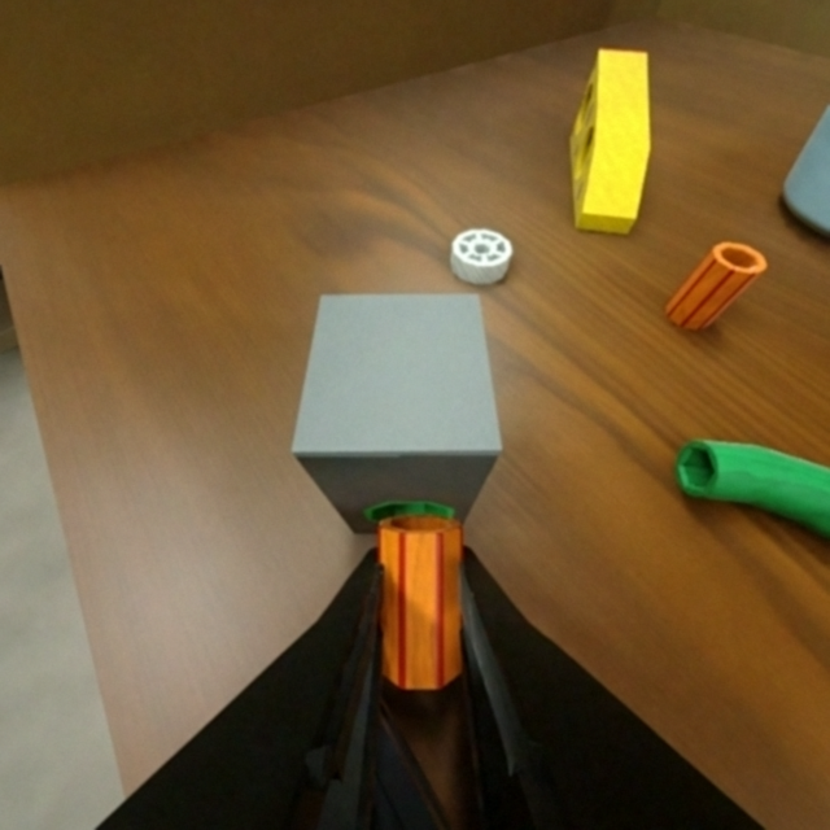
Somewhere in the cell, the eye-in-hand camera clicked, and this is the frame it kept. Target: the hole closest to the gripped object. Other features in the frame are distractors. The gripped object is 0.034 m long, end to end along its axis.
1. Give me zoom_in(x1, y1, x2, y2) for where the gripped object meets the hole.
zoom_in(280, 380, 640, 740)
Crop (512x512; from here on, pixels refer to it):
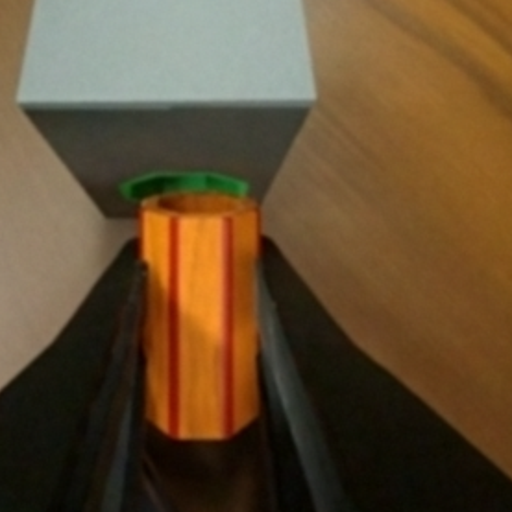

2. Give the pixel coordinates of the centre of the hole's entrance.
[184, 191]

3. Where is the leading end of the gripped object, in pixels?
[199, 203]

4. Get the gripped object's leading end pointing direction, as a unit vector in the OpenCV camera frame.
[0.00, -1.00, 0.08]

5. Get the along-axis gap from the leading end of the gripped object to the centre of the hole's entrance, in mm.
5 mm

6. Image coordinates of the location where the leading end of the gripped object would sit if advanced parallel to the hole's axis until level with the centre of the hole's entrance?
[199, 177]

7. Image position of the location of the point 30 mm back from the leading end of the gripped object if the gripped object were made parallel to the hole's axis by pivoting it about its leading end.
[203, 404]

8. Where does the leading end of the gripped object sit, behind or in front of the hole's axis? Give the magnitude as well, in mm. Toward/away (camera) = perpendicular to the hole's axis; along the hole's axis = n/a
in front, 11 mm

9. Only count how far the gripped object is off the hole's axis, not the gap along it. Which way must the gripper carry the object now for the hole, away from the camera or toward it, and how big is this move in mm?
Away from the camera, 11 mm.

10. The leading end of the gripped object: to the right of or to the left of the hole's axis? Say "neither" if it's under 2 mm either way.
right

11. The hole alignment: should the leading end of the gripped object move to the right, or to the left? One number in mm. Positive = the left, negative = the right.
3

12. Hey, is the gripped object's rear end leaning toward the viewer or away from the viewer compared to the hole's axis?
away

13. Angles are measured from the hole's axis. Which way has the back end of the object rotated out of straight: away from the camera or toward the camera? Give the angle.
Away from the camera, 26°
